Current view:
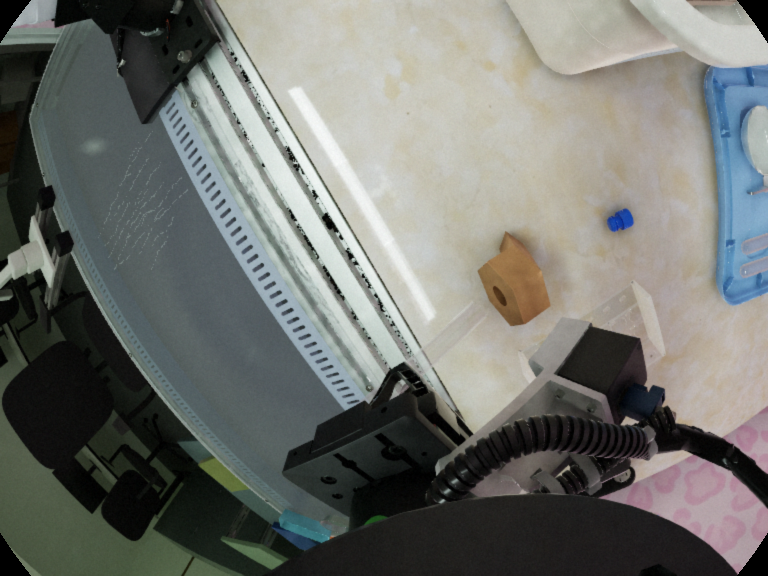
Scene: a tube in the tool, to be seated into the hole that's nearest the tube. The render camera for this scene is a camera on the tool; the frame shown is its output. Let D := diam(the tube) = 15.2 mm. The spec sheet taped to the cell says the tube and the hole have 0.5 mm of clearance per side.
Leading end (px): (479, 309)
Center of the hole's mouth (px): (499, 296)
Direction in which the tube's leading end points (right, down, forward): [0.75, -0.65, 0.08]
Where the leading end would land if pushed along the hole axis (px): (498, 296)
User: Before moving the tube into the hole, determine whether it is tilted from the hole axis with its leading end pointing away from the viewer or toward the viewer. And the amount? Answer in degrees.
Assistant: Away, 1°
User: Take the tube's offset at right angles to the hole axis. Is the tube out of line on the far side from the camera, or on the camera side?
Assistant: On the far side from the camera, 3.3 mm.
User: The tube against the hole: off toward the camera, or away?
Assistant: away
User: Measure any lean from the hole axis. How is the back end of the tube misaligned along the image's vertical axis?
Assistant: Tilted down
